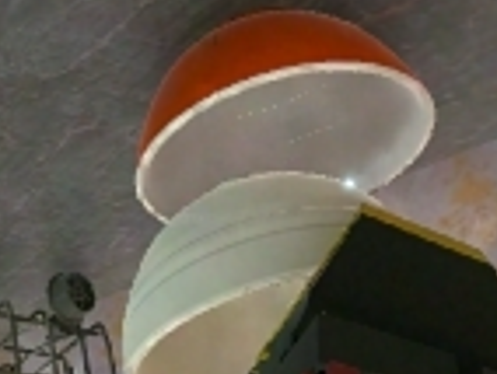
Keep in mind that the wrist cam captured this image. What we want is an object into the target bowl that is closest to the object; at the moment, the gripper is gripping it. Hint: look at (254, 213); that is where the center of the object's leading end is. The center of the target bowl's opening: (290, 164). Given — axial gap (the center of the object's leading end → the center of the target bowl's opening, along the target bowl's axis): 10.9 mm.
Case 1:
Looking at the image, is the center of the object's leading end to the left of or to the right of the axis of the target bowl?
left
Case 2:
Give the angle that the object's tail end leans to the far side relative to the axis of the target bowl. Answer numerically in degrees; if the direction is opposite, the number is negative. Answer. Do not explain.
-11
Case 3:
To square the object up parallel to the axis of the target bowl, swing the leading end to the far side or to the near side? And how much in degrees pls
11° to the near side
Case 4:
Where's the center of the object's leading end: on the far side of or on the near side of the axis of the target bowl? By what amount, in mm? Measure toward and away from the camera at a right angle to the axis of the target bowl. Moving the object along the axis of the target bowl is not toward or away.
Hard to tell from this view: somewhere between 1.0 mm to the near side and 12.0 mm to the far side. A closer look or another angle would help.
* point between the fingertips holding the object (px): (371, 235)
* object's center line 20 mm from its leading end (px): (265, 255)
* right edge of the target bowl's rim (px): (429, 127)
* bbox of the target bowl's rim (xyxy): [145, 72, 427, 230]
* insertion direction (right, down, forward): [-0.29, -0.89, 0.36]
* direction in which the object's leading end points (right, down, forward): [-0.29, -0.80, 0.53]
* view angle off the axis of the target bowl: 62°
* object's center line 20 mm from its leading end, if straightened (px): (266, 260)
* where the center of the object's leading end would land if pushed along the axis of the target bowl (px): (247, 188)
